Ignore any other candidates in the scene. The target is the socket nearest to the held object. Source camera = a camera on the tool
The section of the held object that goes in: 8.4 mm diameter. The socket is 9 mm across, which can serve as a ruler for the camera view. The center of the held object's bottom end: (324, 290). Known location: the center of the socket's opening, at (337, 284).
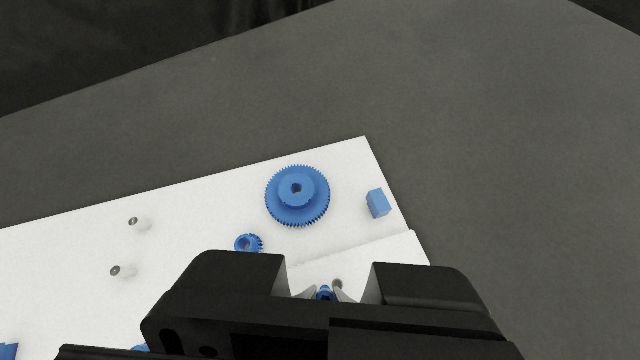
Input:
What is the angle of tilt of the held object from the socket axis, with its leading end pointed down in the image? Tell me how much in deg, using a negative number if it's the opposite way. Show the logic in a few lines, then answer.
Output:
Leading end at (324, 290)
20 mm back along its center line: (324, 297)
If it were straight, that would be at (324, 289)
The difference has a component of 7.2 px down in the image
At about 1.67 px/mm, that's 7.2 / 1.67 = 4.3 mm
Its tail end leans asin(4.3 / 20) = 12° that way, so its leading end points up in the image
Answer: -12
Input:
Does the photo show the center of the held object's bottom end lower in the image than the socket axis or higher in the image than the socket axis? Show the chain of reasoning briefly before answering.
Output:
Leading end at (324, 290), socket at (337, 284)
Gap along the axis ≈ 2.8 mm
Pushed straight in, it lands at (324, 290)
Its miss has a component of 5.6 px down in the image
Scale that way ≈ 1.44 px/mm
Offset = 5.6 / 1.44 = 3.9 mm
Answer: lower
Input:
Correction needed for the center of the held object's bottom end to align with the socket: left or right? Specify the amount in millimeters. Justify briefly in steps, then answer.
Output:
Leading end at (324, 290), socket at (337, 284)
Gap along the axis ≈ 2.8 mm
Pushed straight in, it lands at (324, 290)
Its miss has a component of 12.5 px left
Scale that way ≈ 1.31 px/mm
Offset = 12.5 / 1.31 = 9.5 mm
Answer: right, 9.5 mm
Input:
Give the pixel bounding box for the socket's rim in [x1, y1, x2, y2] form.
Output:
[331, 278, 343, 291]
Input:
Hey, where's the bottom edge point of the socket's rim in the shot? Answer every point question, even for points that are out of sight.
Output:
(337, 291)
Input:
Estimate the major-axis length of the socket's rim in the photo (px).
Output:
13 px
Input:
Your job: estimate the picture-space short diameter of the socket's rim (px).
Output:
12 px
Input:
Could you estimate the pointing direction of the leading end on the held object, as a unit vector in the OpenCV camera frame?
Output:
[0.04, 0.24, 0.97]
